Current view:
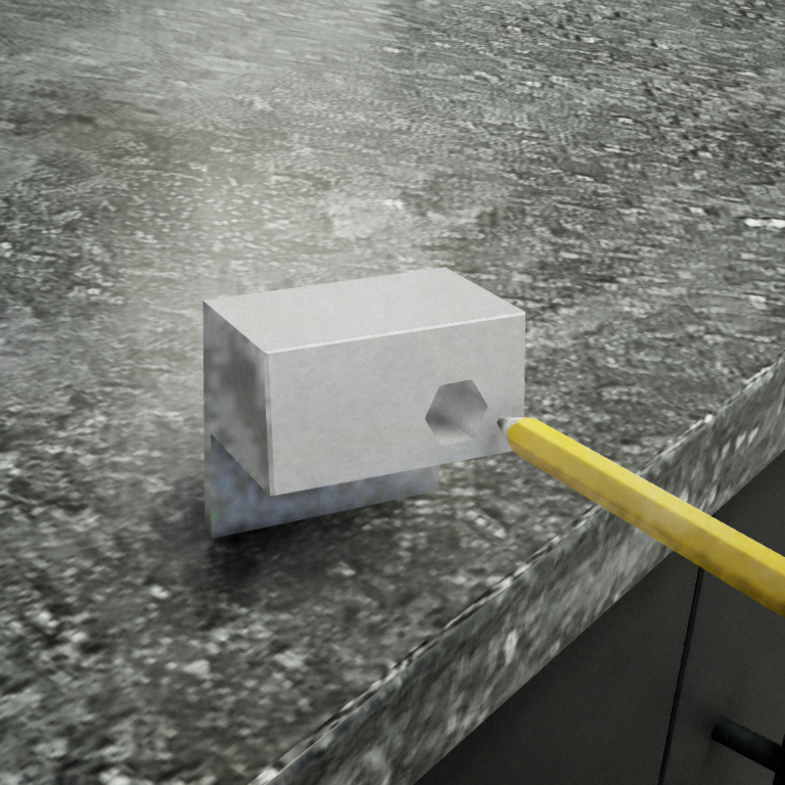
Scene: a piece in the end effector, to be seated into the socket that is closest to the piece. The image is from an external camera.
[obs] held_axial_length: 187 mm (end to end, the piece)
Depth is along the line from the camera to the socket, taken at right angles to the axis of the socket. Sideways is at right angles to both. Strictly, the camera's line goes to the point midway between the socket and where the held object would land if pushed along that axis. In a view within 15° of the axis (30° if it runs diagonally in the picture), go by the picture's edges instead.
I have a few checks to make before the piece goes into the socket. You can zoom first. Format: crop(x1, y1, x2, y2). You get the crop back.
crop(390, 340, 640, 590)
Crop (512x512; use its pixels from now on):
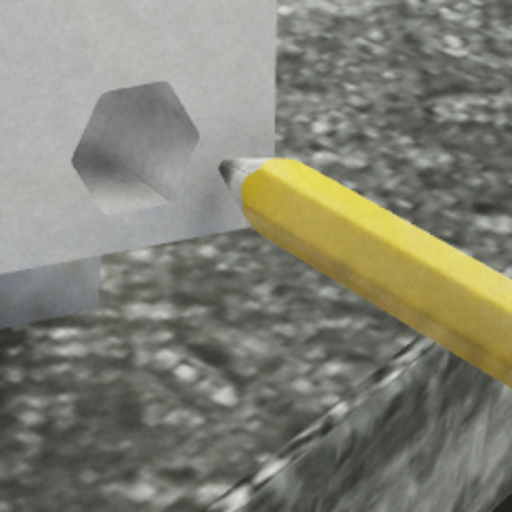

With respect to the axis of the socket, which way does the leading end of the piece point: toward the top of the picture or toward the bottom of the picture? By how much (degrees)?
2° down

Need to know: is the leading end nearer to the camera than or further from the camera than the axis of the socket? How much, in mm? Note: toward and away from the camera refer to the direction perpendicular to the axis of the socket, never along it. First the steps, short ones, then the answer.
Leading end at (225, 166), socket at (136, 148)
Gap along the axis ≈ 2.1 mm
Pushed straight in, it lands at (215, 159)
Its miss has a component of 71.6 px further from the camera
Scale that way ≈ 8.83 px/mm
Offset = 71.6 / 8.83 = 8.1 mm
Final answer: 8.1 mm further

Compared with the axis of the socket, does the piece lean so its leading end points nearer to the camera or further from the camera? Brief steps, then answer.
If it were straight, the piece would be seen about 34° from end-on
It's seen about 30° from end-on
Its tail end leans 34 - 30 = 4° nearer to the camera, so its leading end points further from the camera
Final answer: Further
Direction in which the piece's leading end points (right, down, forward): [-0.38, -0.24, 0.90]
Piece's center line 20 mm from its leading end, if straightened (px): (328, 238)
